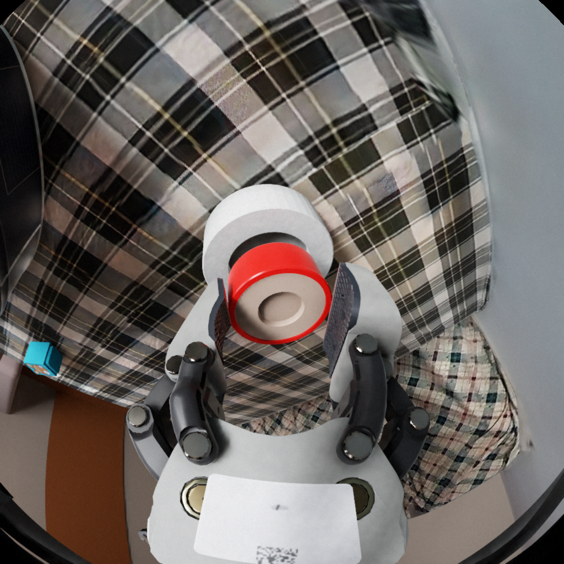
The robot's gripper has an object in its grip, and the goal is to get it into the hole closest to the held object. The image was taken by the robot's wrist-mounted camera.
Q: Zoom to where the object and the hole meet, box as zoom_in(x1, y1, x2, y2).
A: zoom_in(180, 190, 340, 350)
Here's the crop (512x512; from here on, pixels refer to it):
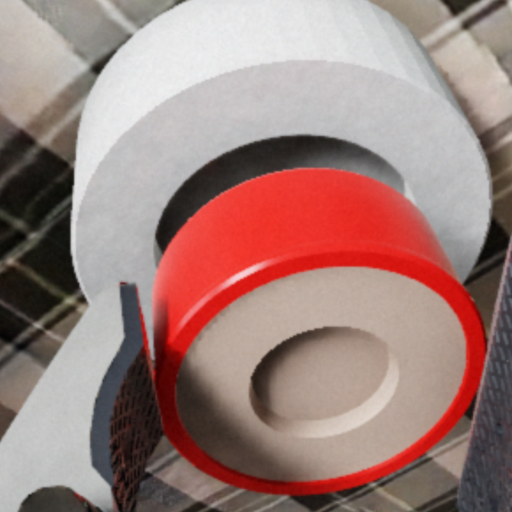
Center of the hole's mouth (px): [288, 246]
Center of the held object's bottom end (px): [299, 292]
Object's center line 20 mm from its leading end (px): [320, 369]
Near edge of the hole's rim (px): [263, 139]
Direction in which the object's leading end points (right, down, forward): [-0.19, -0.61, 0.77]
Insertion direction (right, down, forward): [-0.18, -0.70, 0.69]
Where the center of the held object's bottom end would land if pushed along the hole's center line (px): [283, 224]
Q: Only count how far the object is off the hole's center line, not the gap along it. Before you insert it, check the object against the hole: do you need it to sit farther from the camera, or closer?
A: Farther
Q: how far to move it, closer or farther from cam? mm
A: farther, 6 mm
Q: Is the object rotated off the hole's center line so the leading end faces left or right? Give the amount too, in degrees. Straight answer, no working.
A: Left, 1 degree
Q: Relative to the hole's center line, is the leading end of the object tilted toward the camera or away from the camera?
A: Away
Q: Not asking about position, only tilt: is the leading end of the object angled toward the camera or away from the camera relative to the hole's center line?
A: Away
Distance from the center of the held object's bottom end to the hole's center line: 6 mm
